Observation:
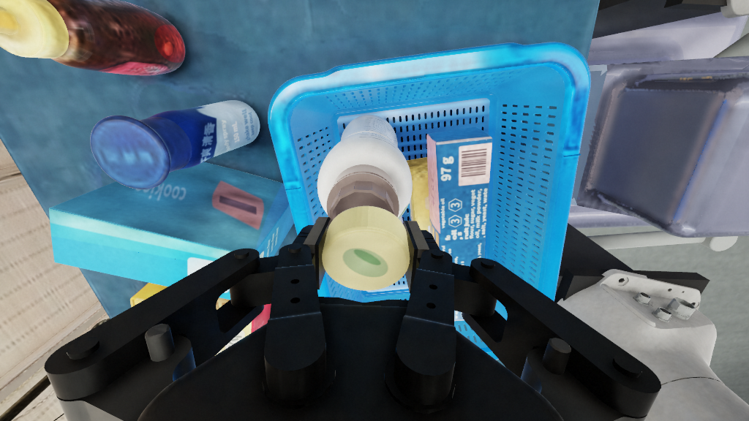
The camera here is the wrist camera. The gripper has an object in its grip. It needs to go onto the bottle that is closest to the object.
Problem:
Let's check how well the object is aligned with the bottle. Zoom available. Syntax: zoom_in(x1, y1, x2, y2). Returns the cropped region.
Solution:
zoom_in(290, 160, 430, 300)
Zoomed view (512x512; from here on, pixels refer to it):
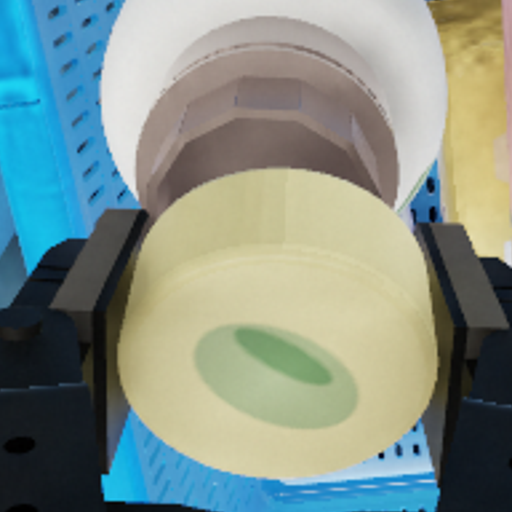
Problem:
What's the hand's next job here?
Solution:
Tilt the object's back end 11 deg toward the camera, pivoting on its leading end. Move the object 3.2 mm left and 5.2 mm toward the camera. Then guide it straight on.
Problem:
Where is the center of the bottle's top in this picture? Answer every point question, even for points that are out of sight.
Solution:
(263, 219)
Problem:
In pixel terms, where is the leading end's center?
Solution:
(281, 283)
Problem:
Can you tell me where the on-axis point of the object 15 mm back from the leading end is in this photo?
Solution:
(278, 361)
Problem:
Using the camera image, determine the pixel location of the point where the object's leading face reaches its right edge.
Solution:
(425, 293)
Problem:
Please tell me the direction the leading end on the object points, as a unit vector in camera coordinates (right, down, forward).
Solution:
[0.01, -0.58, 0.82]
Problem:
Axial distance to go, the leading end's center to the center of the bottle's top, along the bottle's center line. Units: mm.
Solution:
9.0 mm
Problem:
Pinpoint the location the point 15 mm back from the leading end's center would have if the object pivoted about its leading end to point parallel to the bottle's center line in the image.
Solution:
(278, 342)
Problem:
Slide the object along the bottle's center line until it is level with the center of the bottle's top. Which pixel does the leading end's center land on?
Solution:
(283, 253)
